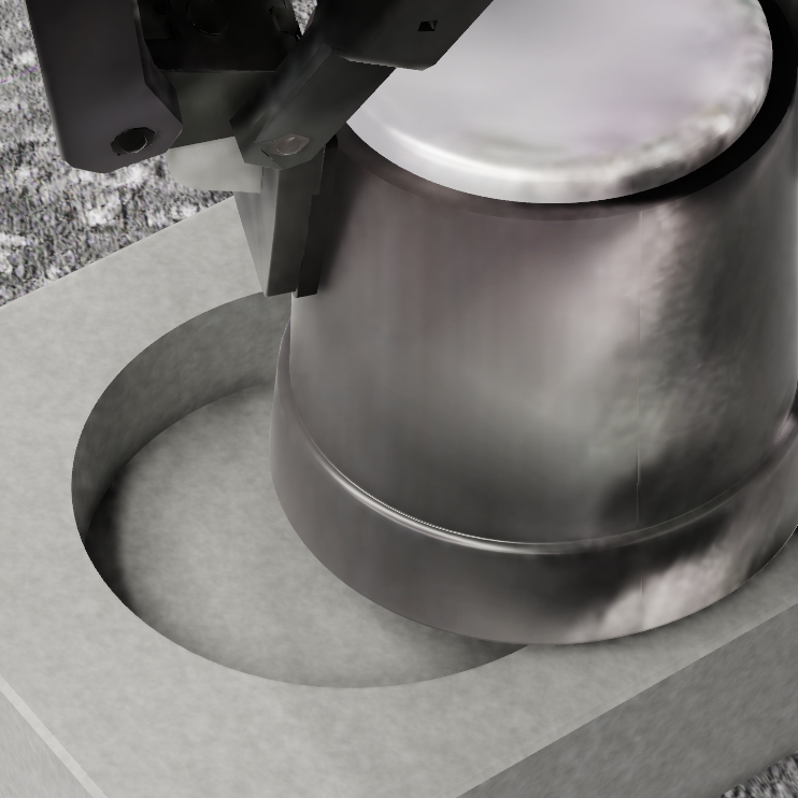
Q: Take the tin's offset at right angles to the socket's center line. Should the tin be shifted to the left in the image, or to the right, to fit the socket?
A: It should be shifted to the left.
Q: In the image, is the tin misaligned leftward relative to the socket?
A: No
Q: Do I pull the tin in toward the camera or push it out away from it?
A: Pull it in toward the camera, 4.8 mm.
